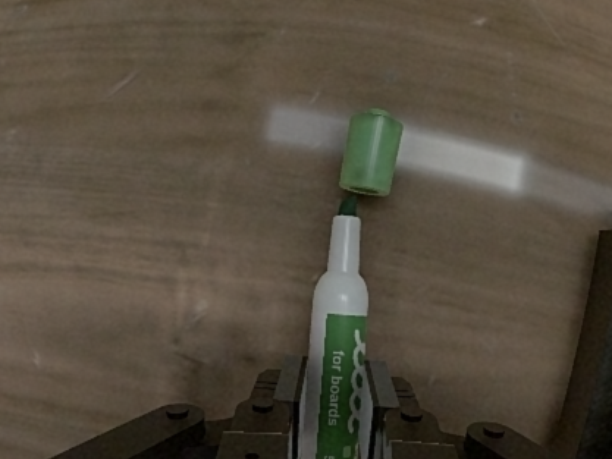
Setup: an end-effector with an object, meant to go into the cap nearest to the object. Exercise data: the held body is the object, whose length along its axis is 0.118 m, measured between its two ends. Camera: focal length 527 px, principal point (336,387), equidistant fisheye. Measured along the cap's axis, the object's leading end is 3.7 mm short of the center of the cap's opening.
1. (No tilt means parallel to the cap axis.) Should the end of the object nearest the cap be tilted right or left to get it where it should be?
right
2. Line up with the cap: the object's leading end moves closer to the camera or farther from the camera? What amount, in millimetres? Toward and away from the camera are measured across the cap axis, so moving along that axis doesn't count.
Hard to tell from this view: probably between 0 mm and 14 mm farther. I'd look again from closer, or from another side.
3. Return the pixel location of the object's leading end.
(351,195)
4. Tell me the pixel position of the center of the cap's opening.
(364,190)
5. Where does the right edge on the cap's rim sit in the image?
(379,193)
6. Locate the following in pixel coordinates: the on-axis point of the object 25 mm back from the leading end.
(345,279)
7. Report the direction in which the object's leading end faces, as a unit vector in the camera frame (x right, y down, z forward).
[0.07, -0.98, -0.17]
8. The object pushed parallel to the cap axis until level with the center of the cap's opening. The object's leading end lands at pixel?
(353,183)
